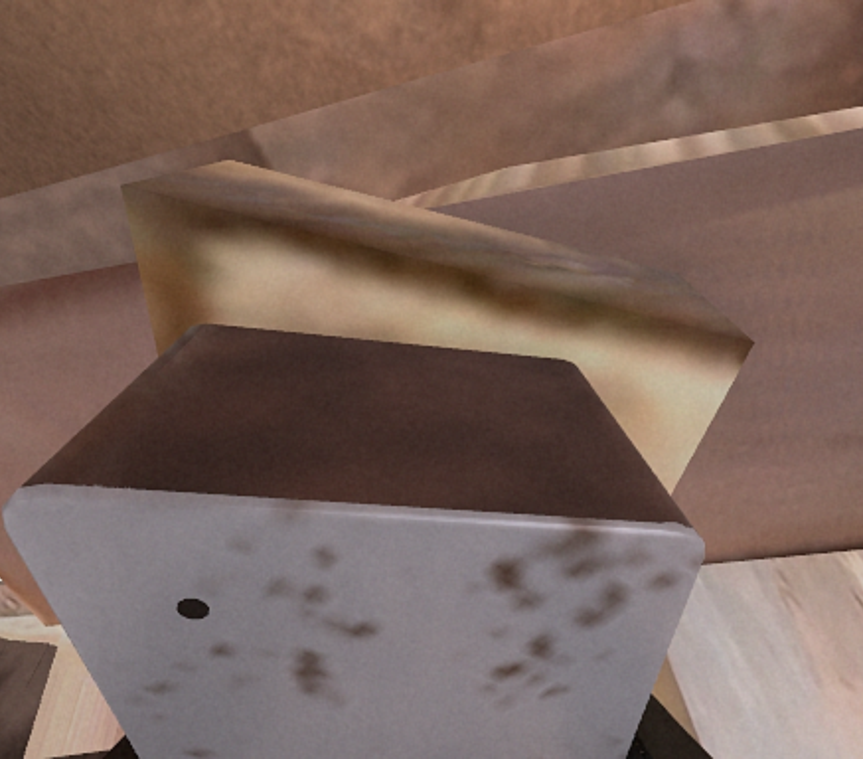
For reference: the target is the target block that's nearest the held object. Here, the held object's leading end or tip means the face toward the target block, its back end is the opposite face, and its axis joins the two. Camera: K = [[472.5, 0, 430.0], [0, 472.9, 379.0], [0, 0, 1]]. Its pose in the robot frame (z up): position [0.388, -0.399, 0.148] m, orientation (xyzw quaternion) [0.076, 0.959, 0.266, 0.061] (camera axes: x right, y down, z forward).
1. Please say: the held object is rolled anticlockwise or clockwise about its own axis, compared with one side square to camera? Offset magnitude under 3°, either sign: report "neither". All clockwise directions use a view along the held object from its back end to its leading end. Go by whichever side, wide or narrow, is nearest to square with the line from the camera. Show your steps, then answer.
Across its leading end, its midline runs from [252, 612] to [542, 600]
Square to the camera, that would run from [251, 609] to [541, 603]
So it's rolled about 2° anticlockwise
=> neither
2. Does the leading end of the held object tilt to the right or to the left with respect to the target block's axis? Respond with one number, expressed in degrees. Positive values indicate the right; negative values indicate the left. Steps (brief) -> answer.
Leading end at [399, 606]
20 mm back along its center line: [398, 709]
If it were straight, that would be at [384, 712]
The difference has a component of 13.3 px to the right
At about 5.7 px/mm, that's 13.3 / 5.7 = 2.3 mm
Its back end leans asin(2.3 / 20) = 7° that way, so its leading end points to the left
=> -7
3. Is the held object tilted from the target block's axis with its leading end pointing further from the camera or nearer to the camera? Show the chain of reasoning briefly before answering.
If it were straight, the held object would be seen about 58° from end-on
It's seen about 54° from end-on
Its back end leans 58 - 54 = 4° nearer to the camera, so its leading end points further from the camera
=> further
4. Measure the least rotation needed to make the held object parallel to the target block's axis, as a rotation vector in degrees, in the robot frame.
[-2, 8, 0]
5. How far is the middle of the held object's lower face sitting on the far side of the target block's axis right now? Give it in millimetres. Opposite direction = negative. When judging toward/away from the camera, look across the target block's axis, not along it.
4.4
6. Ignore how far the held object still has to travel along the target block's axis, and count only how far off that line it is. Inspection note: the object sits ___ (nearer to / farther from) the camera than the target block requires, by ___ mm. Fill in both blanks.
Farther from, 4.4 mm
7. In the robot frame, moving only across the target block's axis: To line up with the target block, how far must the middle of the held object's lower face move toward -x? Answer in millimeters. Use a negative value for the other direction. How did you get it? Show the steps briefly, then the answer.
Move to the right ≈ -0.3 mm, along [-0.96, 0.30, 0.00]
Move further from the camera ≈ -4.4 mm, along [0.30, 0.96, 0.00]
x: -0.3 × -0.96 + -4.4 × 0.3 = -1.0 mm
=> 1.0
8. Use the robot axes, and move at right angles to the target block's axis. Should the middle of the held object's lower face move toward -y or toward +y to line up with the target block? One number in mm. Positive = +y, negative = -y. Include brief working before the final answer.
Move to the right ≈ -0.3 mm, along [-0.96, 0.30, 0.00]
Move further from the camera ≈ -4.4 mm, along [0.30, 0.96, 0.00]
y: -0.3 × 0.3 + -4.4 × 0.96 = -4.3 mm
=> -4.3
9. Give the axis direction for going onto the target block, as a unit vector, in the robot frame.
[0.00, 0.00, -1.00]
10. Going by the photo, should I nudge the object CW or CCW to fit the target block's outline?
Nudge it 7° CW.
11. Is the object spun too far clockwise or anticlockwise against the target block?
anticlockwise
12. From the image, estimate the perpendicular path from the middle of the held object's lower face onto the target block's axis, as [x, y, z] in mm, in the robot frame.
[-1.0, -4.3, 0.0]
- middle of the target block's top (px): [405, 553]
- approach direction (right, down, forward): [0.08, -0.52, 0.85]
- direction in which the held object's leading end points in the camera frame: [-0.05, -0.47, 0.88]
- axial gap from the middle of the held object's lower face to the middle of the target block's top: 10.0 mm
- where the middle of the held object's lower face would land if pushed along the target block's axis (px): [405, 566]
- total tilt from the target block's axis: 8°
